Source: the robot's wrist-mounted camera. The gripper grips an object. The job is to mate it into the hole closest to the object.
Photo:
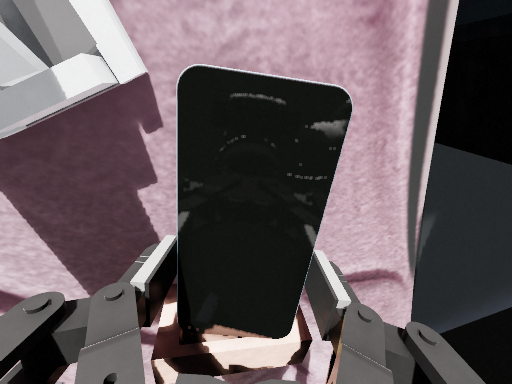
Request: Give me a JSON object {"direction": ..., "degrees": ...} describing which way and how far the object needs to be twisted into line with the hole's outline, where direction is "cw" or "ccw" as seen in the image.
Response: {"direction": "ccw", "degrees": 10}

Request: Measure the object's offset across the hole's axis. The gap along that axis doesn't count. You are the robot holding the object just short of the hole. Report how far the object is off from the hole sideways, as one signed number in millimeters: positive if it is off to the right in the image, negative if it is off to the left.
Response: -2 mm

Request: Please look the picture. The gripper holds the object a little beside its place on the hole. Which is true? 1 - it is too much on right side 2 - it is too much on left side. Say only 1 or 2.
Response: 2

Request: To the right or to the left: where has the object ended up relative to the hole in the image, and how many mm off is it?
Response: To the left, 2 mm

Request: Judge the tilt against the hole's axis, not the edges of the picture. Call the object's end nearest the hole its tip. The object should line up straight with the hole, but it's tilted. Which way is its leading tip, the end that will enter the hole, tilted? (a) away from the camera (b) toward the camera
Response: b

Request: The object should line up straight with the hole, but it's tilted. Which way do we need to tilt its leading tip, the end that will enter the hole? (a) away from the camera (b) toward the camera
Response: a
